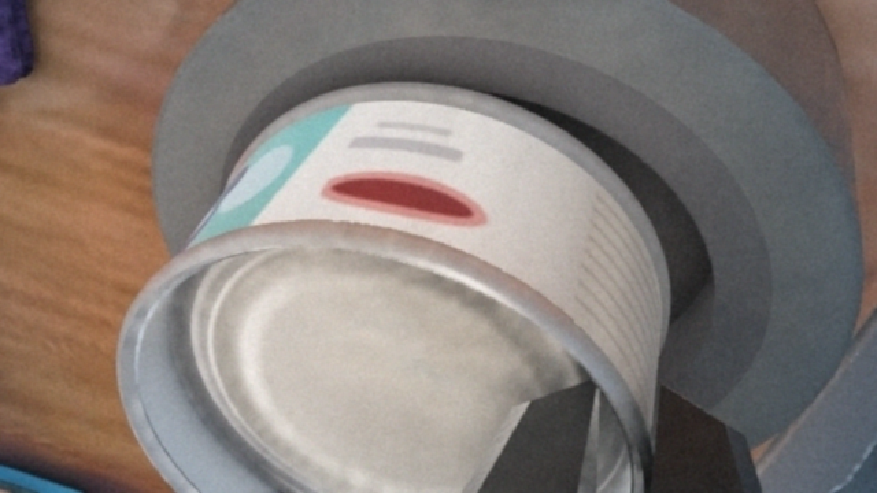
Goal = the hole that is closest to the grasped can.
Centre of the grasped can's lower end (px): (437, 281)
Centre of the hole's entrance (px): (478, 284)
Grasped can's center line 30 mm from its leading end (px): (377, 439)
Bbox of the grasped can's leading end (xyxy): [225, 78, 670, 435]
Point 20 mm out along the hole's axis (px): (445, 386)
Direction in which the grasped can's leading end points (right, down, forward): [0.24, -0.61, 0.76]
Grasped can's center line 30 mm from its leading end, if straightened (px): (375, 448)
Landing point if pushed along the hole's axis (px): (444, 264)
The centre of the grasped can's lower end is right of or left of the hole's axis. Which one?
Left
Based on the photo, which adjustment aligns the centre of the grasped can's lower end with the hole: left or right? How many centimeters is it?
Right, 0.58 cm
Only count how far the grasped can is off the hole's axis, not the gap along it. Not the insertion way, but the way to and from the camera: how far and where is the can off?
1.5 mm too close to the camera
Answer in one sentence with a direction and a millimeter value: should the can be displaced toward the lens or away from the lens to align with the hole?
It should be displaced 1.5 mm away from the lens.
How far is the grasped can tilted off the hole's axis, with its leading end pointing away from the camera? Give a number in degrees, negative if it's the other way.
4
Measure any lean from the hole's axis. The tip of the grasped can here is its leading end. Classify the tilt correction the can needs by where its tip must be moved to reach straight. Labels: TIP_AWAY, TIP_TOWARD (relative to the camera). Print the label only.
TIP_TOWARD
